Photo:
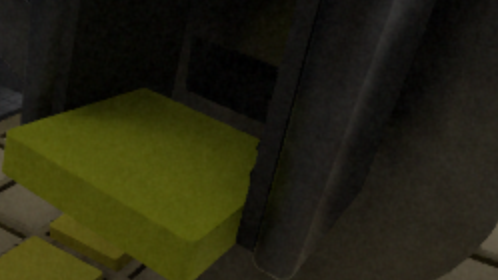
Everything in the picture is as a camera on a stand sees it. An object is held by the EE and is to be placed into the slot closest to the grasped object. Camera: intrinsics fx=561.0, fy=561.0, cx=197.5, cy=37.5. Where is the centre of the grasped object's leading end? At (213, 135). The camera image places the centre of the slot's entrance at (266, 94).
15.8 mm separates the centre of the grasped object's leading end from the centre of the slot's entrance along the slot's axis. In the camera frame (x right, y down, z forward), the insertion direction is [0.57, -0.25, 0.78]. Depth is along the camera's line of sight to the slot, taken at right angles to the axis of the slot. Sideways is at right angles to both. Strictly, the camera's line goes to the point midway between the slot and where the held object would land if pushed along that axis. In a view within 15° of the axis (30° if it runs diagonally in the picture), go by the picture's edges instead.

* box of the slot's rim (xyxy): [185, 34, 367, 162]
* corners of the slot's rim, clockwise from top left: (192, 34), (367, 100), (351, 162), (185, 89)
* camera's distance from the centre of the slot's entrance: 8.9 cm
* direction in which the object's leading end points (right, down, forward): [0.53, -0.11, 0.84]
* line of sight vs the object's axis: 34°
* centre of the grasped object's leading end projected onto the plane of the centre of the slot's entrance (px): (268, 97)

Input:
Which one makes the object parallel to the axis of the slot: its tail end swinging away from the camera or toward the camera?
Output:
away

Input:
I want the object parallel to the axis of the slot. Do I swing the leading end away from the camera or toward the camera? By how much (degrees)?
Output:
toward, 8°

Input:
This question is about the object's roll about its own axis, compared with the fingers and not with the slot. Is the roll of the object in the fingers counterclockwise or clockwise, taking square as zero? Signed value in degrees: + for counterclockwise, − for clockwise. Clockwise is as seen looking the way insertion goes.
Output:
0

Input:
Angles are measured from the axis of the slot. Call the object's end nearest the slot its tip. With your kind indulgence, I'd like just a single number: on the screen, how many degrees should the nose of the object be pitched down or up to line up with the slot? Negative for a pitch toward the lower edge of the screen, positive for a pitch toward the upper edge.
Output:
+4°

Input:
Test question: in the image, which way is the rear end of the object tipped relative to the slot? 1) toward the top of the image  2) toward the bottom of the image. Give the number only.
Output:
1

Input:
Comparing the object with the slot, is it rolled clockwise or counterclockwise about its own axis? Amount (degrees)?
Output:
clockwise, 1°
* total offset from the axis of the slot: 1 mm
